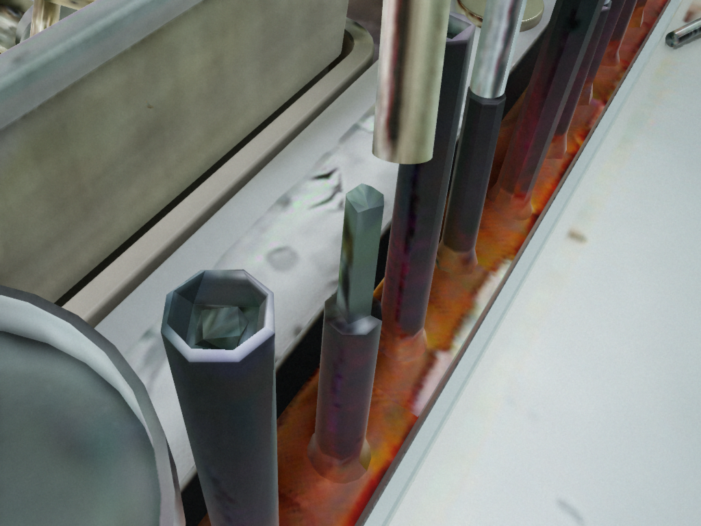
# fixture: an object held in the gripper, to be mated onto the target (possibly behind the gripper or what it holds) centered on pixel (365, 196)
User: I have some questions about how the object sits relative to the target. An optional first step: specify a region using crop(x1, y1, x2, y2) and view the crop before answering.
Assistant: crop(200, 0, 480, 280)
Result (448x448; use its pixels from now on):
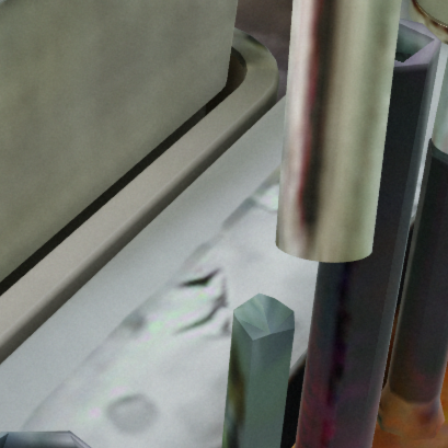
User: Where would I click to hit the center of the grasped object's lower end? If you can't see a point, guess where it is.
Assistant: (323, 245)
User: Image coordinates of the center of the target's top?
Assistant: (264, 313)
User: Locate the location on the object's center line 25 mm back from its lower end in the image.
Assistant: (343, 40)
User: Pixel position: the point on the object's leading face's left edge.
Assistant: (275, 241)
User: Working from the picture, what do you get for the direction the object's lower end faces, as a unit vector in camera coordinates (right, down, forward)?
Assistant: [-0.06, 0.88, 0.47]
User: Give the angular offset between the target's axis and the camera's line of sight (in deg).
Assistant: 46°
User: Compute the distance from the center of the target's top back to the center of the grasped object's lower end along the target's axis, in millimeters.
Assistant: 13 mm
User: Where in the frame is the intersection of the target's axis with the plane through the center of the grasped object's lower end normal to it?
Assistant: (272, 242)
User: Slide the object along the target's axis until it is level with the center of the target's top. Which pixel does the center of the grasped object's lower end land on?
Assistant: (312, 316)
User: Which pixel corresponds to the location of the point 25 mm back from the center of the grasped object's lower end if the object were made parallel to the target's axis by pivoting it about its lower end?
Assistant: (349, 71)
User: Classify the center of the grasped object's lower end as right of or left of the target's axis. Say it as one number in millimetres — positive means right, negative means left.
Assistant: 7
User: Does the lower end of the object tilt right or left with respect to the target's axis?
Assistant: right
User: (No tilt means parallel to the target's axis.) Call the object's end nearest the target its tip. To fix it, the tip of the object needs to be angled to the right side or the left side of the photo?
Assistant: It needs to be angled to the left side.
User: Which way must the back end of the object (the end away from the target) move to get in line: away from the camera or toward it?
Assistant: Toward it
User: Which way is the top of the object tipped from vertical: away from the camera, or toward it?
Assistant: away
